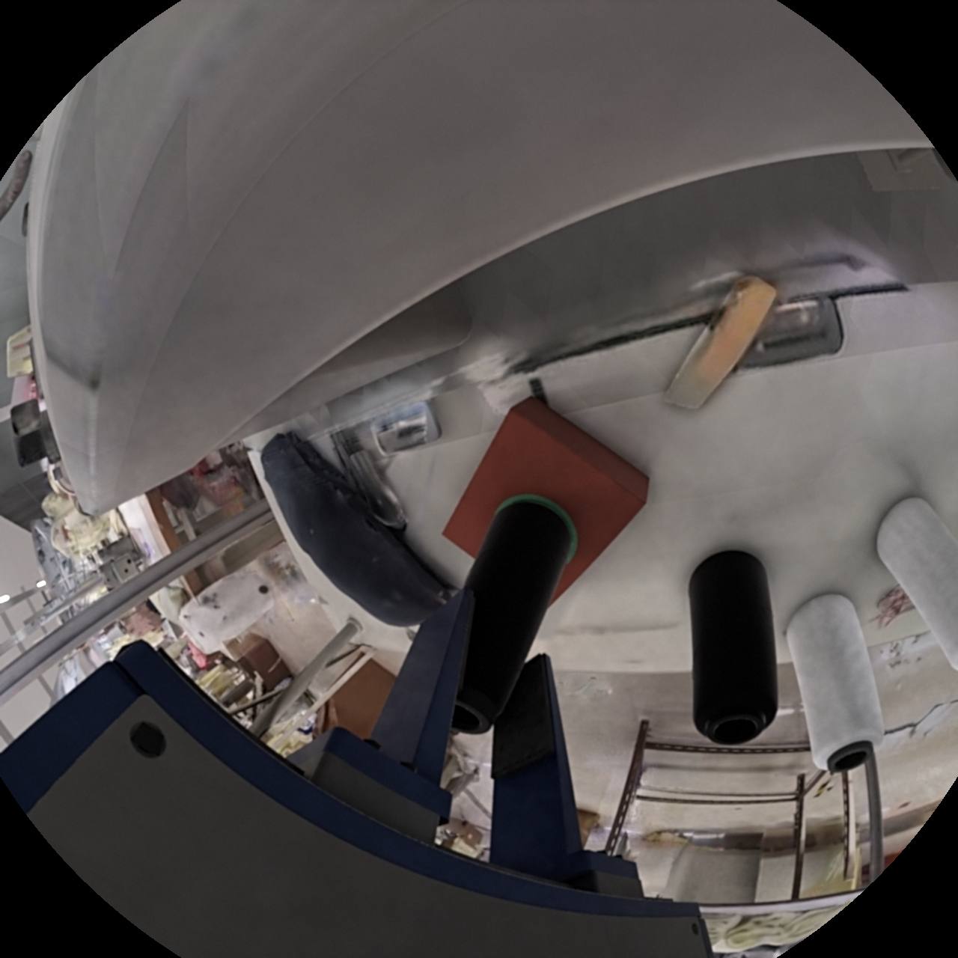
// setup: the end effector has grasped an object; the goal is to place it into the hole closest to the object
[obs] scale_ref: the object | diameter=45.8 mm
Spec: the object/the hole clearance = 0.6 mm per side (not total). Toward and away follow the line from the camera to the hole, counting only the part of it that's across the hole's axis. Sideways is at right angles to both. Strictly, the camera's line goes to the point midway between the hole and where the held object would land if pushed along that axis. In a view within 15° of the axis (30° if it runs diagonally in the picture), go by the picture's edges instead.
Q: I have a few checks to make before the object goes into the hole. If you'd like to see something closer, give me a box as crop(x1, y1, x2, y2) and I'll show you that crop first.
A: crop(280, 470, 630, 820)
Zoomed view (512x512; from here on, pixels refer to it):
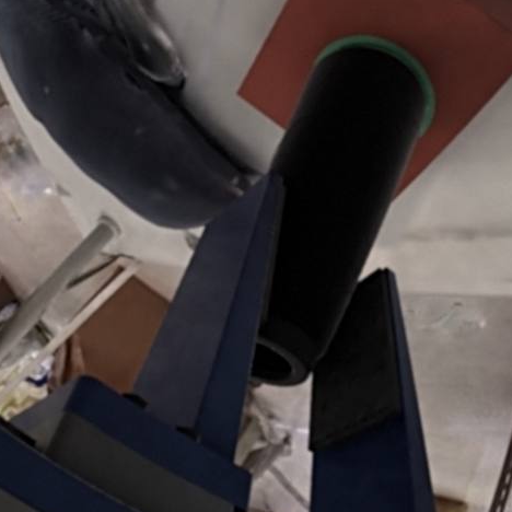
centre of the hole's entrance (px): (370, 96)
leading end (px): (368, 93)
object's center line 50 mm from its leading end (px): (330, 183)
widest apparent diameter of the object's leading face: 114 px
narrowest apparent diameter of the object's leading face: 92 px
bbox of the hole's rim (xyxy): [316, 42, 428, 144]
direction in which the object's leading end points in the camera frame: [0.34, -0.44, 0.83]
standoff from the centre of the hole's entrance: 10 mm
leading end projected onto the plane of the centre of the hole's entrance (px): (376, 80)
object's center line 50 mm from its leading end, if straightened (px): (314, 173)

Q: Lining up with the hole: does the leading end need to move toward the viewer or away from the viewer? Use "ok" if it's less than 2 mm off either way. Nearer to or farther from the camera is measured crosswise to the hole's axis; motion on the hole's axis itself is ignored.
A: away

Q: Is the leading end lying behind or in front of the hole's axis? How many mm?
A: in front, 8 mm

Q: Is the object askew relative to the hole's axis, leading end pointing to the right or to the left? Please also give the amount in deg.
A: left, 6.9°

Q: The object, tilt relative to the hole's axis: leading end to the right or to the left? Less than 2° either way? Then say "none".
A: left
